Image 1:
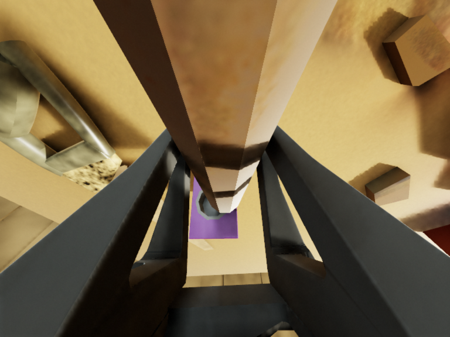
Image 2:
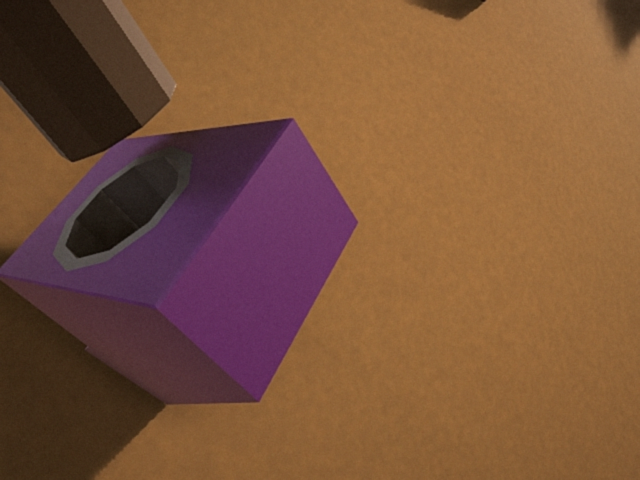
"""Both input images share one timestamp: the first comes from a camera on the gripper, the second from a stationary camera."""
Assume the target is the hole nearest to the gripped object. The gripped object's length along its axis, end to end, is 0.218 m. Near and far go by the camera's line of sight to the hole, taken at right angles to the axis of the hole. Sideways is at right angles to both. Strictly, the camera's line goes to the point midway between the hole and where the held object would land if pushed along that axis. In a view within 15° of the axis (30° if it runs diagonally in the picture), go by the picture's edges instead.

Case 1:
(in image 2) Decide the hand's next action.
Tilt the gripped object's back end 4° left and 3° towards the camera, pivoting on its leading end. Move the gripped object 14.2 mm left and 7.8 mm towards the camera. Then slide it straight in.
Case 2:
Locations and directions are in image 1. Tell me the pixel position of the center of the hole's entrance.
(213, 201)
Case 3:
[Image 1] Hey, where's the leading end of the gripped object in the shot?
(224, 197)
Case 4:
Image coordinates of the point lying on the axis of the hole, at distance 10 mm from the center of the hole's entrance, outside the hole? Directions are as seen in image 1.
(211, 199)
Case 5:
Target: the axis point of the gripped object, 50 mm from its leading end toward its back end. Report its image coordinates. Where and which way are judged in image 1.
(224, 184)
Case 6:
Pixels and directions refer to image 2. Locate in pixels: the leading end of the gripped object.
(120, 121)
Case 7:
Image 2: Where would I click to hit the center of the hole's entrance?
(122, 204)
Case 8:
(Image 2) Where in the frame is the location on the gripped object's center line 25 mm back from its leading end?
(55, 36)
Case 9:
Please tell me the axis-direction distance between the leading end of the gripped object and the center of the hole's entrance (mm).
14.9 mm
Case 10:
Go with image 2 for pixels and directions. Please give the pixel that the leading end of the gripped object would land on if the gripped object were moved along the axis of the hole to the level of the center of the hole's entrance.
(155, 162)
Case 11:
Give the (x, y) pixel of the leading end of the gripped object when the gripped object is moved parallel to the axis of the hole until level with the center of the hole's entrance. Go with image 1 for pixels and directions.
(225, 200)
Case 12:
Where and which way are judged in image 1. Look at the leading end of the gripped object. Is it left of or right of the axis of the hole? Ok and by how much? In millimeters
Right, 16.2 mm
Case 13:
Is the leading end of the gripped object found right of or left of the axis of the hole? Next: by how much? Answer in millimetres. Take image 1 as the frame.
Right, 16.2 mm
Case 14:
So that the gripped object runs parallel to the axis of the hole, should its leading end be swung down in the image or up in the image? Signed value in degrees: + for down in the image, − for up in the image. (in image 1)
-1
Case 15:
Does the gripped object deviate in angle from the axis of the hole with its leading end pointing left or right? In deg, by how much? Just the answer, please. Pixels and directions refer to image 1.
Left, 5°
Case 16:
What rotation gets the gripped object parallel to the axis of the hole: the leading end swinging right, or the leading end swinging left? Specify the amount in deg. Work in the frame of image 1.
Right, 5°
